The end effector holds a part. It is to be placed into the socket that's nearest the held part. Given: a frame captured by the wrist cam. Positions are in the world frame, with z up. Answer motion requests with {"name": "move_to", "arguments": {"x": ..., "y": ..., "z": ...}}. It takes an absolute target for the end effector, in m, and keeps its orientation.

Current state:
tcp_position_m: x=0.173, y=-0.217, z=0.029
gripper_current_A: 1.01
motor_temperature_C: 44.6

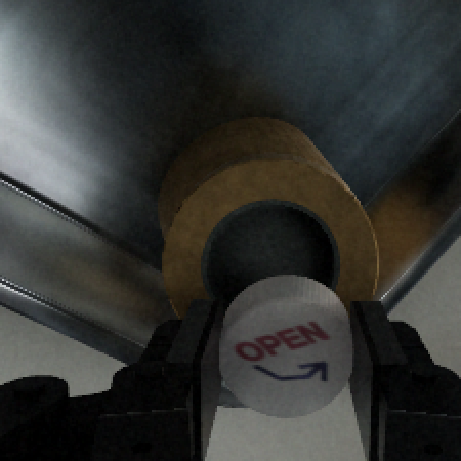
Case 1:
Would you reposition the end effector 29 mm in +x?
{"name": "move_to", "arguments": {"x": 0.202, "y": -0.217, "z": 0.029}}
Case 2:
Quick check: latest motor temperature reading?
44.6 C
